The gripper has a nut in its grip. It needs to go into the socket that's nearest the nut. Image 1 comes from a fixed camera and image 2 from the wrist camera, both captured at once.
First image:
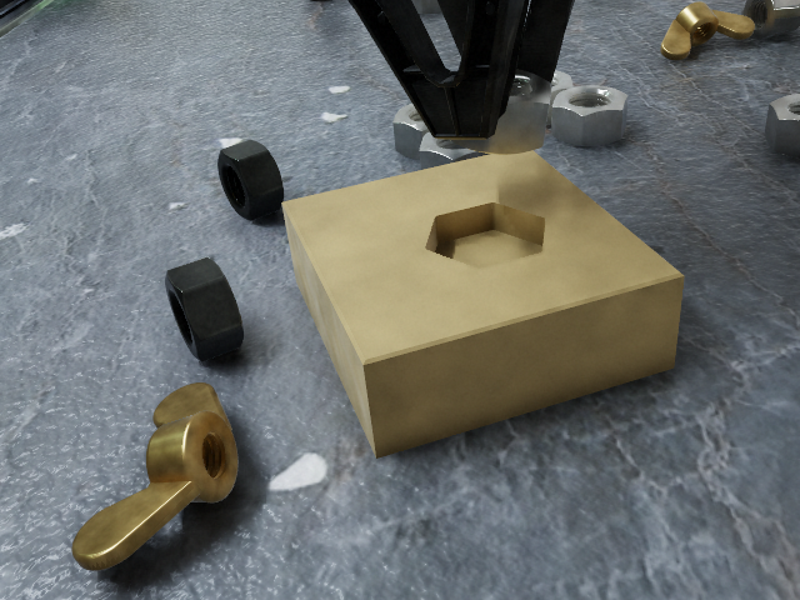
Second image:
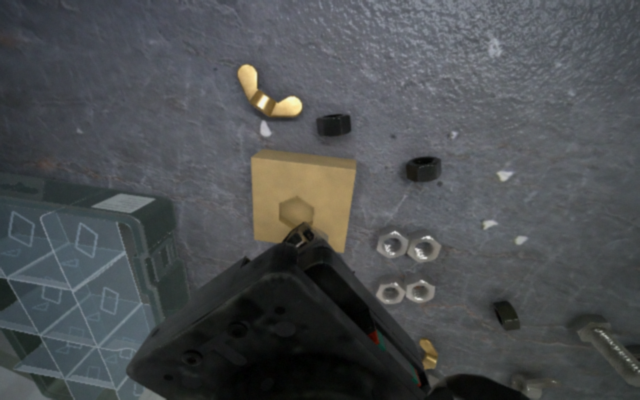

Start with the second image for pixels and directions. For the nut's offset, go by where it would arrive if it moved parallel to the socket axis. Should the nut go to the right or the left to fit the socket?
It should go to the left.
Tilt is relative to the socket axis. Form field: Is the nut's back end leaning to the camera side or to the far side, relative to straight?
The back end leans 7.8° to the far side.
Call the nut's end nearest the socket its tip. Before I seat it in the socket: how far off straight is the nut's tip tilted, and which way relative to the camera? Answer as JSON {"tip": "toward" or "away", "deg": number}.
{"tip": "toward", "deg": 7.8}
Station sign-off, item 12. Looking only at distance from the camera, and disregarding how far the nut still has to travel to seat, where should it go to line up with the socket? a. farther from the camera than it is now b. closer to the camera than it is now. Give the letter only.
b
